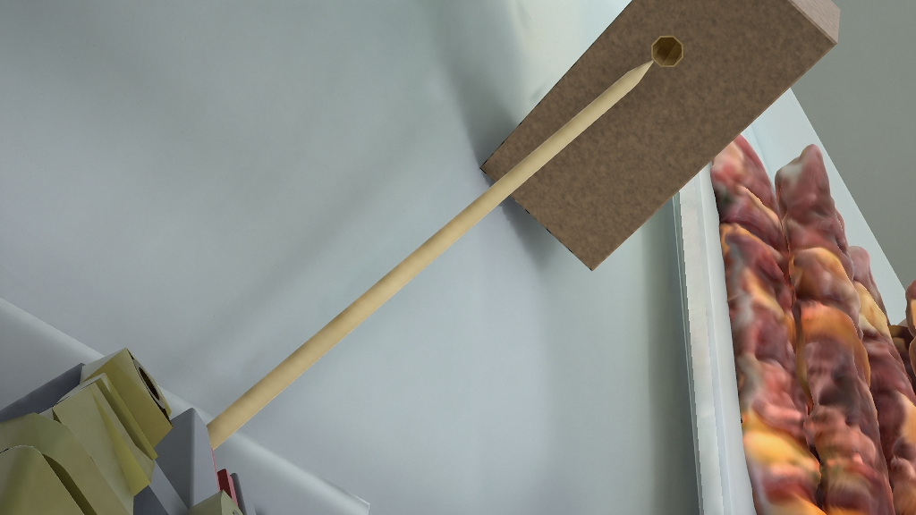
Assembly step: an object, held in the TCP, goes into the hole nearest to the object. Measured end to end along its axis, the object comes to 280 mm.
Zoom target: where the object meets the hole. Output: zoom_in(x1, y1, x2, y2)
zoom_in(580, 10, 690, 120)
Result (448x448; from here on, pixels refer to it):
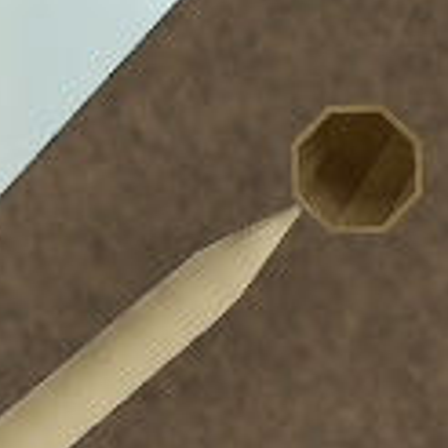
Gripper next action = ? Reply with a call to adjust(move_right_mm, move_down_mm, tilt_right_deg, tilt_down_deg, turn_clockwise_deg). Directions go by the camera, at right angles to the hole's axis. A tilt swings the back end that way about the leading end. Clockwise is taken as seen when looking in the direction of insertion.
adjust(1.7, 0.8, 17, -11, 0)
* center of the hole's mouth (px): (356, 169)
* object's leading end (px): (296, 209)
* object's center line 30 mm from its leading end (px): (74, 398)
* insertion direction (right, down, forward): [0.33, -0.41, 0.85]
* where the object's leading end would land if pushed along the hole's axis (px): (332, 156)
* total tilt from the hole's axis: 21°
